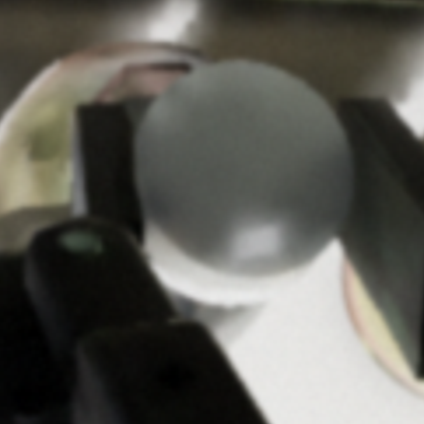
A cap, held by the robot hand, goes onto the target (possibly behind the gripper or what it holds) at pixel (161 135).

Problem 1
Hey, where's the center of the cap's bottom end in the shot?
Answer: [223, 198]

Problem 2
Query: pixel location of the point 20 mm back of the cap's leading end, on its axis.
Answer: [248, 164]

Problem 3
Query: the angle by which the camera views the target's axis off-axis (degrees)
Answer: 12°

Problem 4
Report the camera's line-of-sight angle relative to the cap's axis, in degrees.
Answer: 16°

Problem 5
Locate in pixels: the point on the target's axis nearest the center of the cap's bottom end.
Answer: [164, 125]

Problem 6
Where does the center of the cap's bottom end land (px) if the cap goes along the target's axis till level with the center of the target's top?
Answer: [217, 205]

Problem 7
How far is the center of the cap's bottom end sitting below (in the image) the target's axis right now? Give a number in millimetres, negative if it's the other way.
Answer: 10.9

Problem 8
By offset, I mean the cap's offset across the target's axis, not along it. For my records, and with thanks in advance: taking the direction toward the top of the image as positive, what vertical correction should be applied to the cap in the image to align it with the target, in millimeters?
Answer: +10.9 mm

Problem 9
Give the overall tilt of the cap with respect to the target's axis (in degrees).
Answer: 5°
